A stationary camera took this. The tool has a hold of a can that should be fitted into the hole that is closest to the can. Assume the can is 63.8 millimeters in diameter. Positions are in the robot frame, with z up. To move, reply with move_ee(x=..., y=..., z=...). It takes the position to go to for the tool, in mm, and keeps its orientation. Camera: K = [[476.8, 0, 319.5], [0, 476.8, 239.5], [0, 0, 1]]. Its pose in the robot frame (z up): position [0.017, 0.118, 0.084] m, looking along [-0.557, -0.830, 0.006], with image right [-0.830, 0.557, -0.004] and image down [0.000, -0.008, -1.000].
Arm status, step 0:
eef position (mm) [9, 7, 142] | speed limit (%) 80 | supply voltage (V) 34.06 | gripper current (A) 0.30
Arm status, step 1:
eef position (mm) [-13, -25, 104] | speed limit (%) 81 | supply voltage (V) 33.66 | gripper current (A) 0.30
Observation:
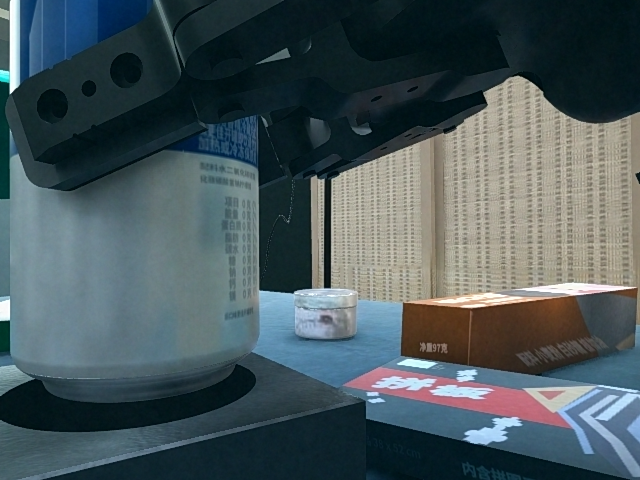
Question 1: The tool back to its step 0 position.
move_ee(x=9, y=7, z=142)

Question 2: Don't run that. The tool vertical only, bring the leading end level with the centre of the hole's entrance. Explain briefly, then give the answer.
Now at [-13, -25, 104]
Move by [0, 0, -3]
x: -13 + 0 = -13
y: -25 + 0 = -25
z: 104 - 3 = 101
=> move_ee(x=-13, y=-25, z=101)
